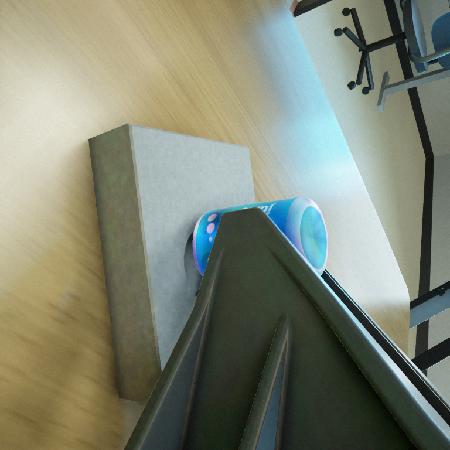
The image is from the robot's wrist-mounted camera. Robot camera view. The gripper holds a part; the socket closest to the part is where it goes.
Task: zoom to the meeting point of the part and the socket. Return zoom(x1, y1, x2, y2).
zoom(120, 140, 390, 410)
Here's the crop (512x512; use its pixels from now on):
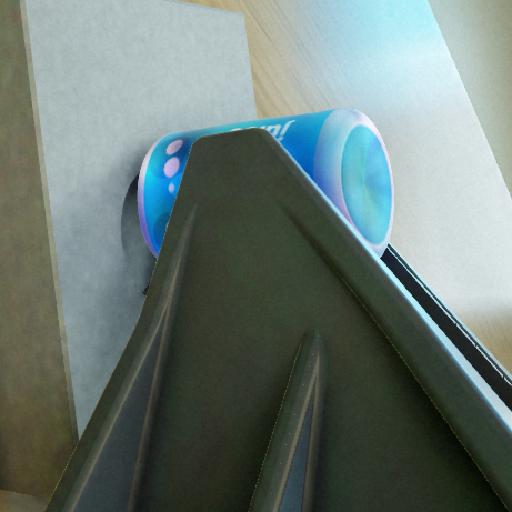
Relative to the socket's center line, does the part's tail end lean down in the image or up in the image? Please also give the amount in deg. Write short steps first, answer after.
Leading end at (170, 202)
30 mm back along its center line: (337, 188)
If it were straight, that would be at (337, 184)
The difference has a component of 4.4 px down in the image
At about 7.11 px/mm, that's 4.4 / 7.11 = 0.6 mm
Its tail end leans asin(0.6 / 30) = 1° that way, so its leading end points up in the image
So: down, 1 deg
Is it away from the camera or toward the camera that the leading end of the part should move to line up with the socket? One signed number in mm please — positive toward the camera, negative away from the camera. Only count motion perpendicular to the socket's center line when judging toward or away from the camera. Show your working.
Leading end at (170, 202), socket at (166, 232)
Gap along the axis ≈ 3.3 mm
Pushed straight in, it lands at (155, 204)
Its miss has a component of 8.9 px toward the camera
Scale that way ≈ 3.75 px/mm
Offset = 8.9 / 3.75 = 2.4 mm
So: -2.4
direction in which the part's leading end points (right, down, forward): [-0.80, 0.10, 0.59]
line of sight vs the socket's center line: 52 deg
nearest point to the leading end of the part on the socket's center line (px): (182, 231)
